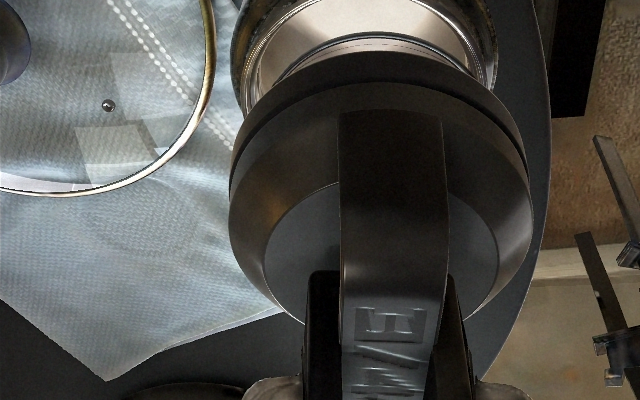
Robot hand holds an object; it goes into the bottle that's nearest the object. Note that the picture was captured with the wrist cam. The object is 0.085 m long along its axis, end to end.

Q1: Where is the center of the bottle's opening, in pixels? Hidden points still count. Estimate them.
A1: (362, 105)
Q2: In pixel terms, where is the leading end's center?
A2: (373, 133)
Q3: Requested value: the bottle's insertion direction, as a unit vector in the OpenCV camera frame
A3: [0.05, -0.64, 0.77]
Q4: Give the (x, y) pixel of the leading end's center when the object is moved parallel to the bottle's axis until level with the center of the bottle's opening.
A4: (373, 121)
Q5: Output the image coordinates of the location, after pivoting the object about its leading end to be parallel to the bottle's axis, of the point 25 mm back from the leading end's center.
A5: (375, 185)
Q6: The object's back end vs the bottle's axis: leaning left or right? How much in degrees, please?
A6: 0°
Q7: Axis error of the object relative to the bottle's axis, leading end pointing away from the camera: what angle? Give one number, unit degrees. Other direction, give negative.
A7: -1
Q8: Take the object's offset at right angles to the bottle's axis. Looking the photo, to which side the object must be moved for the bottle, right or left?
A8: Left
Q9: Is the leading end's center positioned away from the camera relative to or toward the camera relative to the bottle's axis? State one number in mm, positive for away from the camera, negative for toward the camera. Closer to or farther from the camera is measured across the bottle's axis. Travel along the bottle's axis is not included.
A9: 6.0
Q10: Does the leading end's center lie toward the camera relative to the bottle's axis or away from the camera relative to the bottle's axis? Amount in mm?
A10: Away, 6.0 mm
